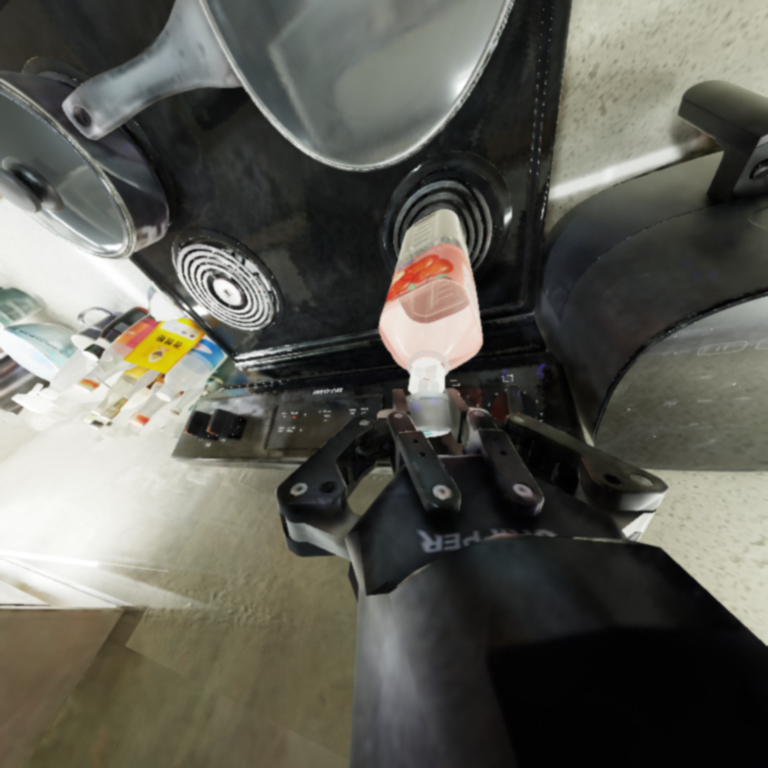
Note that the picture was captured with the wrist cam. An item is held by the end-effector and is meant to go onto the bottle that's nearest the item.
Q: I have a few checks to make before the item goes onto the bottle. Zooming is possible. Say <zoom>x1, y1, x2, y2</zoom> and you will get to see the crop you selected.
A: <zoom>390, 340, 490, 440</zoom>
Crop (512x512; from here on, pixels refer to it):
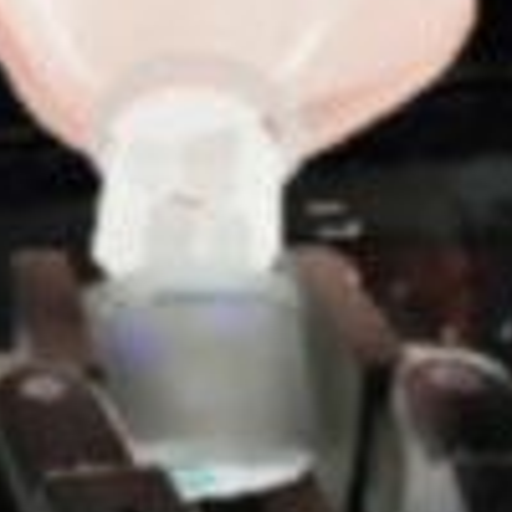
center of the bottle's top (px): (183, 252)
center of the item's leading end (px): (178, 305)
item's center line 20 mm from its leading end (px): (194, 450)
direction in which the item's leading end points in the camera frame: [-0.03, -0.90, 0.43]
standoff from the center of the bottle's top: 9.4 mm
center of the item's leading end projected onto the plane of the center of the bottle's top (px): (182, 253)

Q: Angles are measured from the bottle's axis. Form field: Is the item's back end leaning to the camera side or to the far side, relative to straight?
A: The back end leans 16° to the far side.

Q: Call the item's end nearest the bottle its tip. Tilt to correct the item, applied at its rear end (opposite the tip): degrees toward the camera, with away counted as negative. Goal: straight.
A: 16°

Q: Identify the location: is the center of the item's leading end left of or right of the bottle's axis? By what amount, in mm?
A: left, 0.2 mm

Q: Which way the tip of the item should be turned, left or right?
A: It should be turned to the right.
